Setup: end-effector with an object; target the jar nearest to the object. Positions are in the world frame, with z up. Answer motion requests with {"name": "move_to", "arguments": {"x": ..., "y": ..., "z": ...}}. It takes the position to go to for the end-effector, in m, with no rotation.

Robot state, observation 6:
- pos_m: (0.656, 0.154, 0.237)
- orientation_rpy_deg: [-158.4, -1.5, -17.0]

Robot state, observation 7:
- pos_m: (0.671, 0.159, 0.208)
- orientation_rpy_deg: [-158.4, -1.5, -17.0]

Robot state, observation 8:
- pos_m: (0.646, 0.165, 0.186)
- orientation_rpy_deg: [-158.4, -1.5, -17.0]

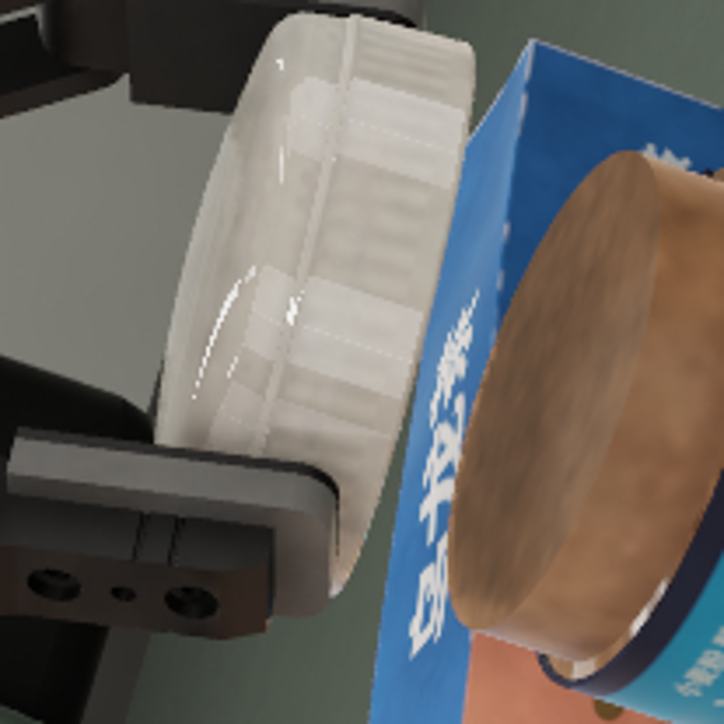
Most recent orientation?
[-158.4, -1.5, -17.0]

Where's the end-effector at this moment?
(0.646, 0.165, 0.186)
